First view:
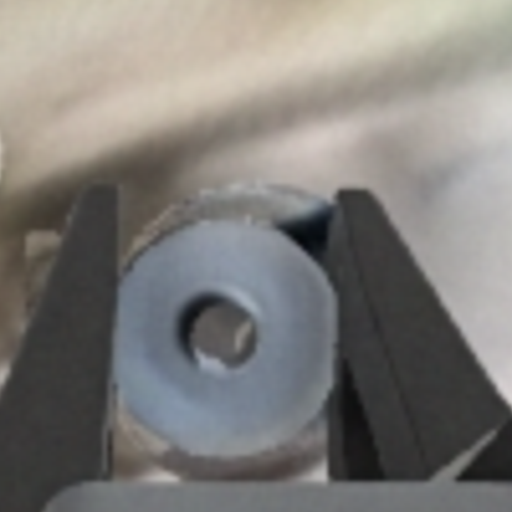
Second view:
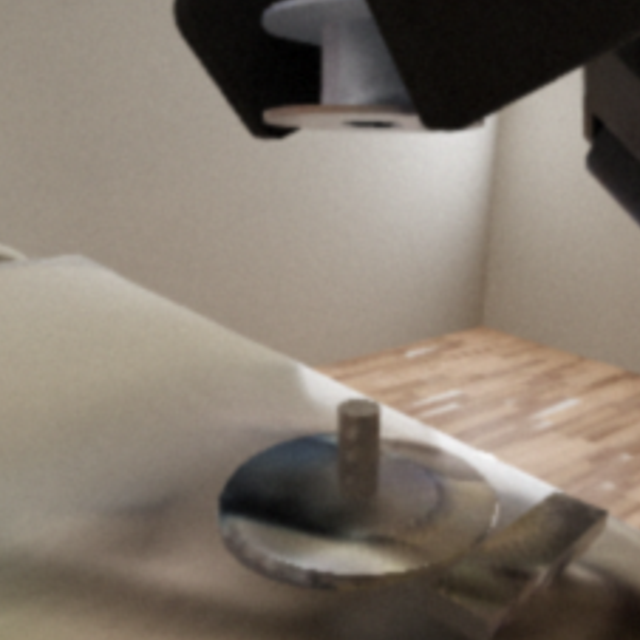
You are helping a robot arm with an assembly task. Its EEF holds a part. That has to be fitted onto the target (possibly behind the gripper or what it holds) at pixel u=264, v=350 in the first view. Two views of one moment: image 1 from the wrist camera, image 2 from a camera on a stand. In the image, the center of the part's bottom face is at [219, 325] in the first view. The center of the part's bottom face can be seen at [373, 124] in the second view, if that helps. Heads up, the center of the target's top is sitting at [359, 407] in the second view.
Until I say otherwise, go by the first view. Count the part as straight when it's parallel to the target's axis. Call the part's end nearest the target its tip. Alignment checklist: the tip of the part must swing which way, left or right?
right
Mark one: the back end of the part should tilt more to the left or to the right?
left
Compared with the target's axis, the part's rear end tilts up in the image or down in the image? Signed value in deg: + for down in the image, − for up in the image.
3.6
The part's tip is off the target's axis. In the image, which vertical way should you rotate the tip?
Down
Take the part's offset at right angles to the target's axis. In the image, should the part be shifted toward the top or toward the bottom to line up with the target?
Toward the bottom
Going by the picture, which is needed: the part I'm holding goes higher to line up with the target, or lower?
lower
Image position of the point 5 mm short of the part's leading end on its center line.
[222, 333]
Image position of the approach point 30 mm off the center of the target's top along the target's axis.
[281, 379]
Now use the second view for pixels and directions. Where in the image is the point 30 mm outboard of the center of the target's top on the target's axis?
[362, 156]
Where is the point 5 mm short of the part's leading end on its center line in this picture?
[375, 66]
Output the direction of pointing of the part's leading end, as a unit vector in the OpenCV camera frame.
[-0.02, 0.94, 0.33]
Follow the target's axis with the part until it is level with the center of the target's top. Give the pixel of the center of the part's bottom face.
[367, 434]
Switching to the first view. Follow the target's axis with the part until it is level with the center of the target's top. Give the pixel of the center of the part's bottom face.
[210, 303]
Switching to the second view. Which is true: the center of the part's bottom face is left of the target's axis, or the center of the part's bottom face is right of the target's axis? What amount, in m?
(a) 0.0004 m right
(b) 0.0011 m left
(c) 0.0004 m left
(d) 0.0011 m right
d
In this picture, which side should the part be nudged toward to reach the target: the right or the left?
It should be nudged toward the left.
